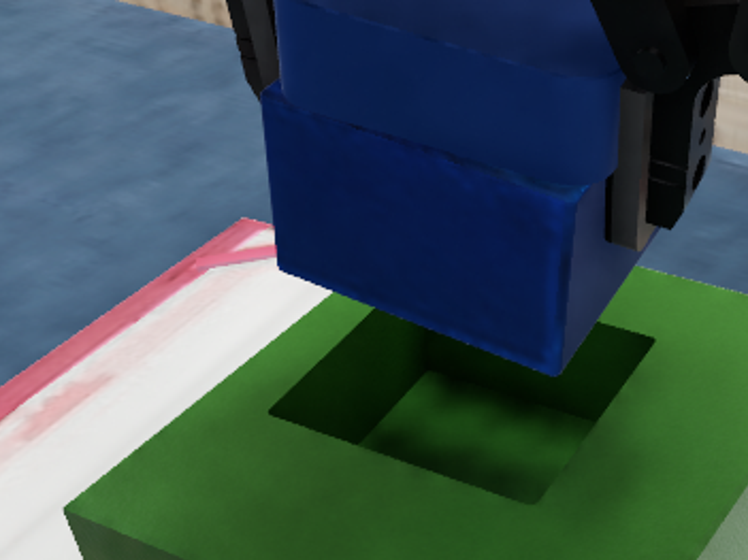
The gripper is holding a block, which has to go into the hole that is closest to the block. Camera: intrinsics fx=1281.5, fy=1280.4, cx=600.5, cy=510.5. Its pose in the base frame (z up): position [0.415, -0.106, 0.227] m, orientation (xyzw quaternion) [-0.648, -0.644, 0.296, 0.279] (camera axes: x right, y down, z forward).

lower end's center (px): (477, 249)
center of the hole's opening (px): (467, 374)
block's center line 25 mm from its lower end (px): (481, 139)
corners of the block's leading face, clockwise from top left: (261, 266), (415, 142), (676, 233), (554, 380)
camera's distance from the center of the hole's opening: 28.4 cm
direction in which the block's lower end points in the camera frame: [-0.09, 0.70, 0.71]
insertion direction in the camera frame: [0.02, 0.74, 0.67]
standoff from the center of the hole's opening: 29.5 mm
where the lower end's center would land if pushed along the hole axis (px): (489, 366)
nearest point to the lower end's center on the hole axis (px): (453, 256)
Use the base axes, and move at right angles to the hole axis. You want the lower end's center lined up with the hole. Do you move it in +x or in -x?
+x
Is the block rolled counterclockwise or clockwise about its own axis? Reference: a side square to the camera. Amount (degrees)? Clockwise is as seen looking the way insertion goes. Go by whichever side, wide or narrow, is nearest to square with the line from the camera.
28° clockwise
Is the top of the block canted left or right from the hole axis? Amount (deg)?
6° right
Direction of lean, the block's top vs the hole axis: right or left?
right
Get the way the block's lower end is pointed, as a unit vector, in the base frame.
[-0.06, -0.12, -0.99]
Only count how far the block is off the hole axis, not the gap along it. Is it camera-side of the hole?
No.
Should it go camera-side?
Yes.
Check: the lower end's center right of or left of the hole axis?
right
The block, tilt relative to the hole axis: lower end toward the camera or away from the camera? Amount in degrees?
5° away
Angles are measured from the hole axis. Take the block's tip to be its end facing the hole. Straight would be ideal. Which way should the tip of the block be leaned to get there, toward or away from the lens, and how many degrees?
Toward the lens, 5°
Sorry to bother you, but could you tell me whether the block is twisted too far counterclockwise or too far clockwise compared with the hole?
Counterclockwise
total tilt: 8°
